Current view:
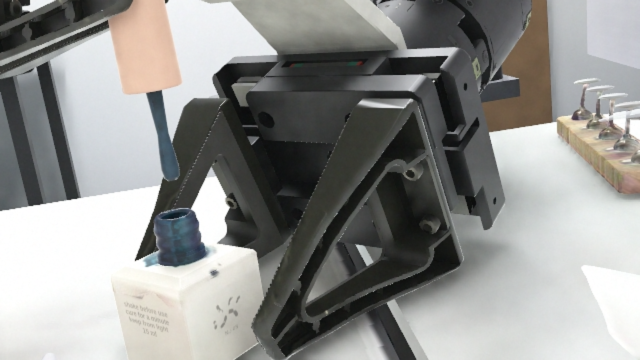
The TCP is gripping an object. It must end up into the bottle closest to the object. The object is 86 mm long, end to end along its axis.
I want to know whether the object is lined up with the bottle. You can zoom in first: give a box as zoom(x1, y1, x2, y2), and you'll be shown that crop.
zoom(90, 80, 270, 260)
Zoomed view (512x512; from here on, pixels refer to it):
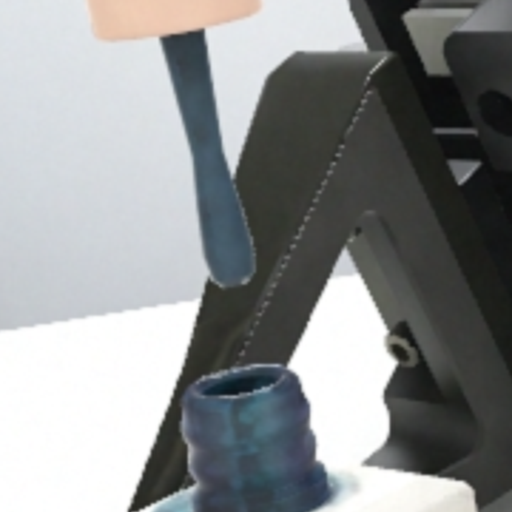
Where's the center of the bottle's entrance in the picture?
(239, 382)
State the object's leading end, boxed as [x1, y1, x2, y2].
[212, 277, 258, 291]
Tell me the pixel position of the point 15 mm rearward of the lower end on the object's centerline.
(202, 129)
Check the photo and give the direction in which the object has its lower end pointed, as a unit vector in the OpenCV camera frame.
[0.15, 0.96, 0.25]
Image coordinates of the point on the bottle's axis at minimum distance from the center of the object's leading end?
(220, 284)
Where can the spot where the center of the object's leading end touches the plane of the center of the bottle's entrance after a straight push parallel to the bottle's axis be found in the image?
(254, 382)
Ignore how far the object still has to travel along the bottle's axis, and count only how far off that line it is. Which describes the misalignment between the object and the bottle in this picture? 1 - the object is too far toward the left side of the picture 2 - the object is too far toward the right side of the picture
2
